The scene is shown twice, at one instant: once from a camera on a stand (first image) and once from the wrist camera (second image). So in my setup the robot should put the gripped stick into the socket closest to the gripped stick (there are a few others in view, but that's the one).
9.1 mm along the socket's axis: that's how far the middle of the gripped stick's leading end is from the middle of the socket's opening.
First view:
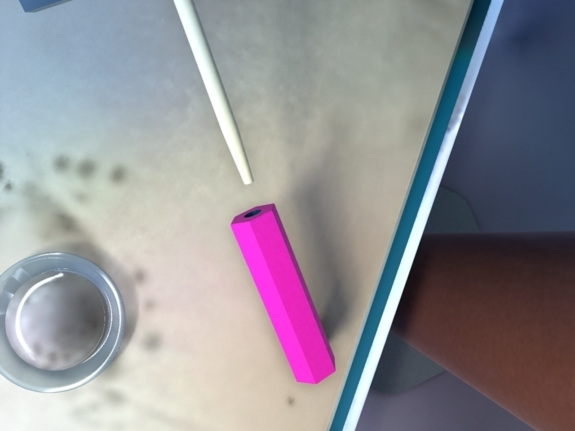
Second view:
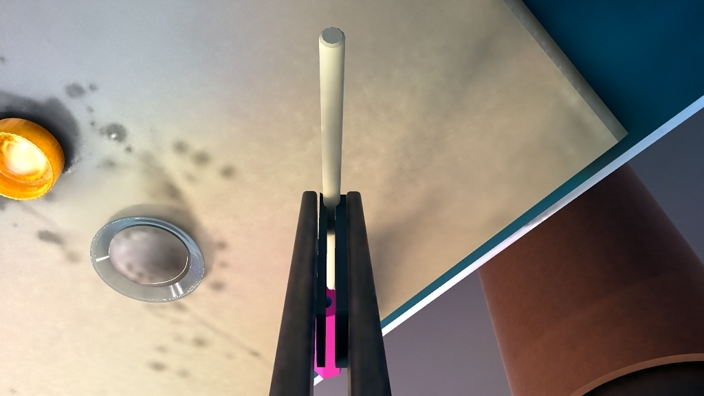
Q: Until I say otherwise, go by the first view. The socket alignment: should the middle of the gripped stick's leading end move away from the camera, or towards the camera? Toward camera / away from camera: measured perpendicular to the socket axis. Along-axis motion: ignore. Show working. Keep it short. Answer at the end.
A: The first view: leading end at (249, 182), socket at (252, 213)
The second view: leading end at (331, 286), socket at (324, 301)
Let g be the gap along the axis, d the offset away from the first view's camera, and s the offset to the right in the first view
s ≈ 2.7 mm
In the first view it looks 9.4 mm out along the axis: 0.97 g + 0.23 d = 9.4
In the second view it looks 6.2 mm out along the axis: 0.49 g + 0.87 d - 0.09 s = 6.2
Solving: g = 9.2 mm, d = 2.2 mm
=> towards
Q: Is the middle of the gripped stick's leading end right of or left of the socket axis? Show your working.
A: Leading end at (249, 182), socket at (252, 213)
Gap along the axis ≈ 9.1 mm
Pushed straight in, it lands at (259, 208)
Its miss has a component of 8.6 px right
Scale that way ≈ 3.16 px/mm
Offset = 8.6 / 3.16 = 2.7 mm
=> right
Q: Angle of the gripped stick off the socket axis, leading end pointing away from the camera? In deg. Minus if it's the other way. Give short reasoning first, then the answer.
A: If it were straight, the gripped stick would be seen about 80° from end-on
It's seen about 65° from end-on
Its rear end leans 80 - 65 = 15° towards the camera, so its leading end points away from the camera
=> 15
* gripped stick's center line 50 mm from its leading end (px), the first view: (189, 17)
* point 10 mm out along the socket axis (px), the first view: (240, 184)
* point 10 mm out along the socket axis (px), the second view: (324, 289)
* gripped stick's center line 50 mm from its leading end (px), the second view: (331, 243)
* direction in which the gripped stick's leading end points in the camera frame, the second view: [-0.03, 0.41, 0.91]
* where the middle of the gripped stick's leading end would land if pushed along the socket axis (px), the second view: (331, 297)
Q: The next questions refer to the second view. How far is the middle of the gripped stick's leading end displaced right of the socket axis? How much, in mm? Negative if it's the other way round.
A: 2.9
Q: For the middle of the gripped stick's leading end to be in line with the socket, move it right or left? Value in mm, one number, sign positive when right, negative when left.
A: -2.9
